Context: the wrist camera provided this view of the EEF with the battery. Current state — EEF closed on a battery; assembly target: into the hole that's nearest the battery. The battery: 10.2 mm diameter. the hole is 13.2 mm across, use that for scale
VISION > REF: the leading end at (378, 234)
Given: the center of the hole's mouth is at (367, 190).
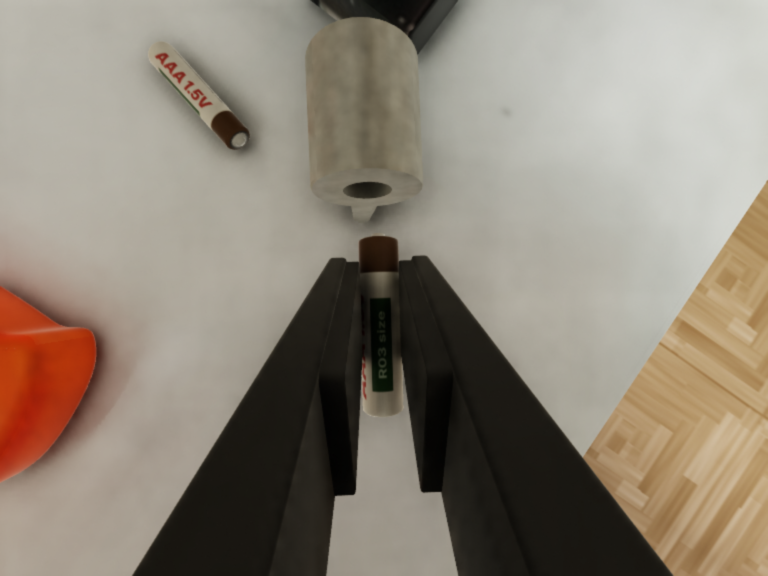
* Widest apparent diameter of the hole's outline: 49 px
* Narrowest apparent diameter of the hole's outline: 17 px
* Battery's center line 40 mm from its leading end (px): (382, 392)
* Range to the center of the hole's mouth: 8.4 cm
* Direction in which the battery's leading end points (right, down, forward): [-0.03, -1.00, 0.03]
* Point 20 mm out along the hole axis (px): (370, 264)
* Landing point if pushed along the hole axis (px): (375, 184)
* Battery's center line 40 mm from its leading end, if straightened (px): (384, 391)
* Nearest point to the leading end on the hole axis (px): (369, 237)

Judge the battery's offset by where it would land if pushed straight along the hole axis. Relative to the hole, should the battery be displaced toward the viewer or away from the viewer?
Away from the viewer

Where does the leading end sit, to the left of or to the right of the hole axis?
Right

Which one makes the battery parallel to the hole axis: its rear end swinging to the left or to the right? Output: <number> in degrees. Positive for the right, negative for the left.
1

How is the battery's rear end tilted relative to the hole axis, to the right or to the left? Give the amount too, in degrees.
Left, 1°
